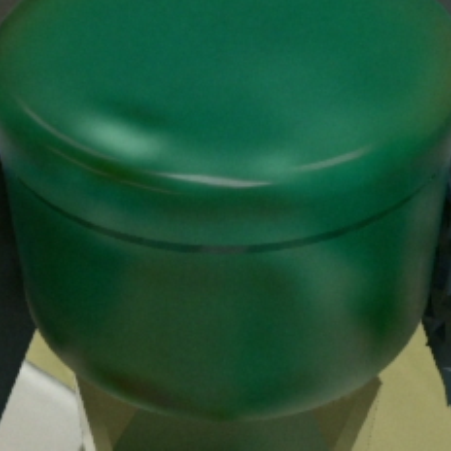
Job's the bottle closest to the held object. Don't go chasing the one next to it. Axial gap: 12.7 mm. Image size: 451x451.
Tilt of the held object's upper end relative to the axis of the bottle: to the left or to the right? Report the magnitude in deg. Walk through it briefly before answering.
Lower end at (224, 262)
20 mm back along its center line: (223, 67)
If it were straight, that would be at (228, 85)
The difference has a component of 5.0 px to the left
At about 13.65 px/mm, that's 5.0 / 13.65 = 0.4 mm
Its upper end leans asin(0.4 / 20) = 1° that way, so its lower end points to the right
Answer: left, 1°
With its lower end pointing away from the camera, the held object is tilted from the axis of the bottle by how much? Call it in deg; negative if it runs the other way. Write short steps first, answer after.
Lower end at (224, 262)
20 mm back along its center line: (223, 67)
If it were straight, that would be at (228, 85)
The difference has a component of 18.6 px further from the camera
At about 8.78 px/mm, that's 18.6 / 8.78 = 2.1 mm
Its upper end leans asin(2.1 / 20) = 6° that way, so its lower end points nearer to the camera
Answer: -6
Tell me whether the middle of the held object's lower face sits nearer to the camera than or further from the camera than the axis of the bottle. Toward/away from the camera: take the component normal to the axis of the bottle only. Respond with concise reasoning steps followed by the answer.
Lower end at (224, 262), bottle at (224, 371)
Gap along the axis ≈ 12.7 mm
Pushed straight on, it lands at (223, 348)
Its miss has a component of 23.0 px further from the camera
Scale that way ≈ 8.89 px/mm
Offset = 23.0 / 8.89 = 2.6 mm
Answer: further
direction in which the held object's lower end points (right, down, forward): [0.03, 0.78, 0.63]
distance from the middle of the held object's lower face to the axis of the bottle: 2.6 mm
